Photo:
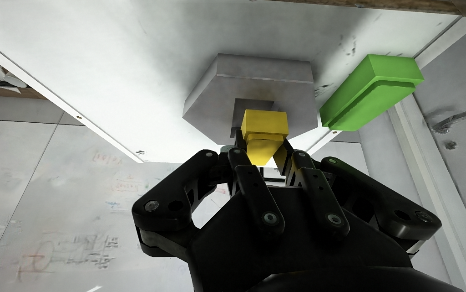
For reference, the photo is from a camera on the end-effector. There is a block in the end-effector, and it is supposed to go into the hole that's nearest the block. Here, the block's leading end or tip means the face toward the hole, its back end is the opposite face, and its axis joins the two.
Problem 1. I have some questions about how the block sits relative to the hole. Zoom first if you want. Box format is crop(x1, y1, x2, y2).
crop(220, 60, 330, 170)
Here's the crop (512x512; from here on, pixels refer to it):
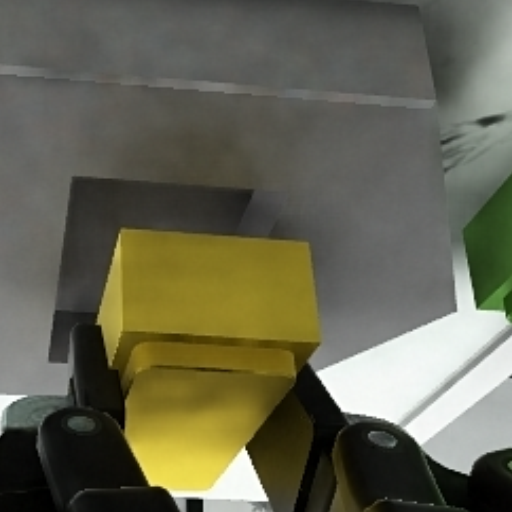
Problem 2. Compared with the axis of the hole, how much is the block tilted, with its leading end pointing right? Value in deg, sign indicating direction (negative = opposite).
-1
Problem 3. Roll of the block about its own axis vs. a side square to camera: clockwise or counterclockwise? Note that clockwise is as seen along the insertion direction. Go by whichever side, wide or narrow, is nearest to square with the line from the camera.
Clockwise
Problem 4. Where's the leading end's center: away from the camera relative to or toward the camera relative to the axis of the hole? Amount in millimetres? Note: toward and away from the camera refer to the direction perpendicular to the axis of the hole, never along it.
Away, 3.0 mm
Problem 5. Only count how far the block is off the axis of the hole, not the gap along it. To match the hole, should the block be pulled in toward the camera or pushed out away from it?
Pulled in
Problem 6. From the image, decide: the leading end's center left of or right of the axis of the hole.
Right
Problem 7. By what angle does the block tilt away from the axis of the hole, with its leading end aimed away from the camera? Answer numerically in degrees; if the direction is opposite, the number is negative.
1
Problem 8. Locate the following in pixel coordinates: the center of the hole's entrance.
(147,292)
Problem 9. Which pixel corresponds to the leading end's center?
(174,329)
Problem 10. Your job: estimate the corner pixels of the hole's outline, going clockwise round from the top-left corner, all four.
(71,175), (290,192), (198,371), (47,362)
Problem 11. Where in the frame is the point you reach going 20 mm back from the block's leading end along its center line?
(178,421)
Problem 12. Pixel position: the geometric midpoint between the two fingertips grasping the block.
(174,371)
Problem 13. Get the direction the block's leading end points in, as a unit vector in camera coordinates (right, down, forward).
[0.02, -0.91, 0.42]
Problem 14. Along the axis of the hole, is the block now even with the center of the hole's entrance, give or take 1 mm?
No
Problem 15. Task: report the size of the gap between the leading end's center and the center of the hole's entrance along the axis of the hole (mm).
7.0 mm
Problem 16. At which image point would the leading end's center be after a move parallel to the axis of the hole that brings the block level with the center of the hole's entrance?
(173,299)
